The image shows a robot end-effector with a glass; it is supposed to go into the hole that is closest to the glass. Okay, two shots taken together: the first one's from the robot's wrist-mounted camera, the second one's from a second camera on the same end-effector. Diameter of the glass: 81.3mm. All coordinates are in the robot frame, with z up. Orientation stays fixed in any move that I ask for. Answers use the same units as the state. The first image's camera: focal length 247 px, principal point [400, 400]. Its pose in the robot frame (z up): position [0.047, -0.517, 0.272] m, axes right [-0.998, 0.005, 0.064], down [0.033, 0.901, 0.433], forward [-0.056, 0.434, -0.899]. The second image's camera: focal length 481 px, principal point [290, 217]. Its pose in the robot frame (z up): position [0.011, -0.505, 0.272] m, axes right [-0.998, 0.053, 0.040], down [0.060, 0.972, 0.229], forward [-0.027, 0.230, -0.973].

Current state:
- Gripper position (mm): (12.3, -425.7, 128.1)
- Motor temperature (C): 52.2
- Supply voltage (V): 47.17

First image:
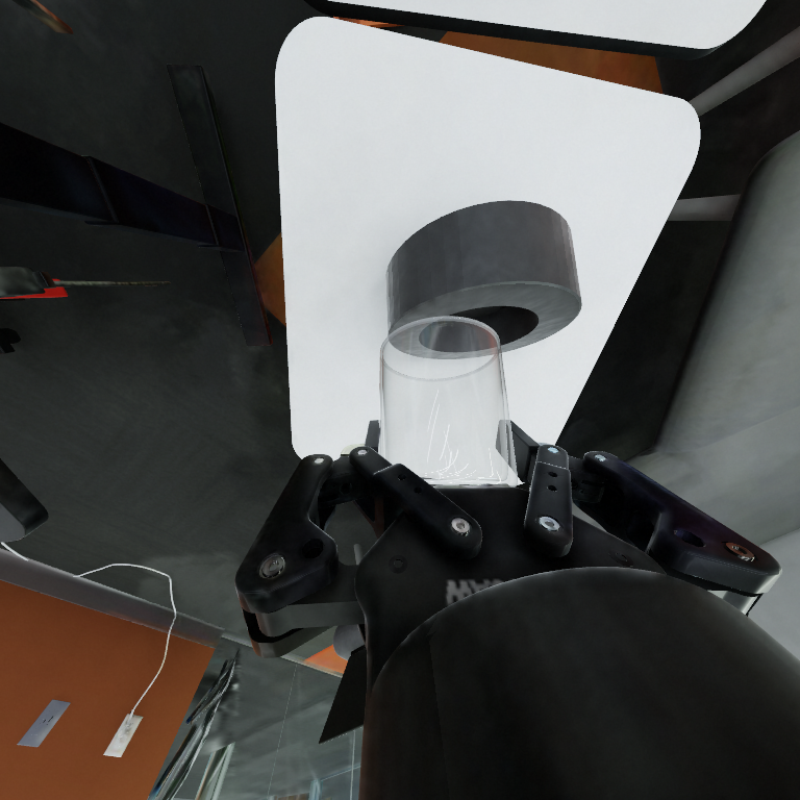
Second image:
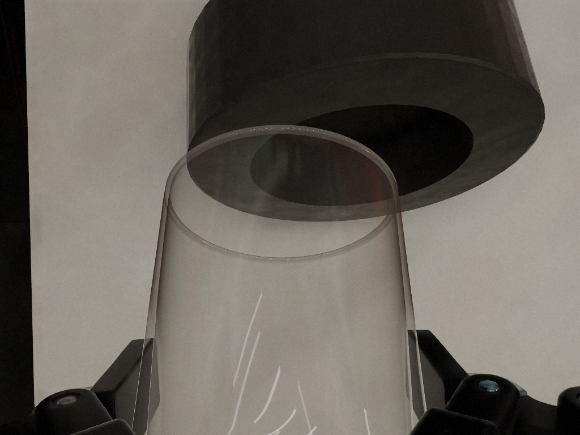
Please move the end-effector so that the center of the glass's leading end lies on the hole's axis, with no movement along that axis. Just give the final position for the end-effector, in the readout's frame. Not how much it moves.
(-18.9, -420.6, 120.0)

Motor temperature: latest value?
52.2 C

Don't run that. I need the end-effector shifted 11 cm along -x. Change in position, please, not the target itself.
(-110.0, 0.0, 0.0)
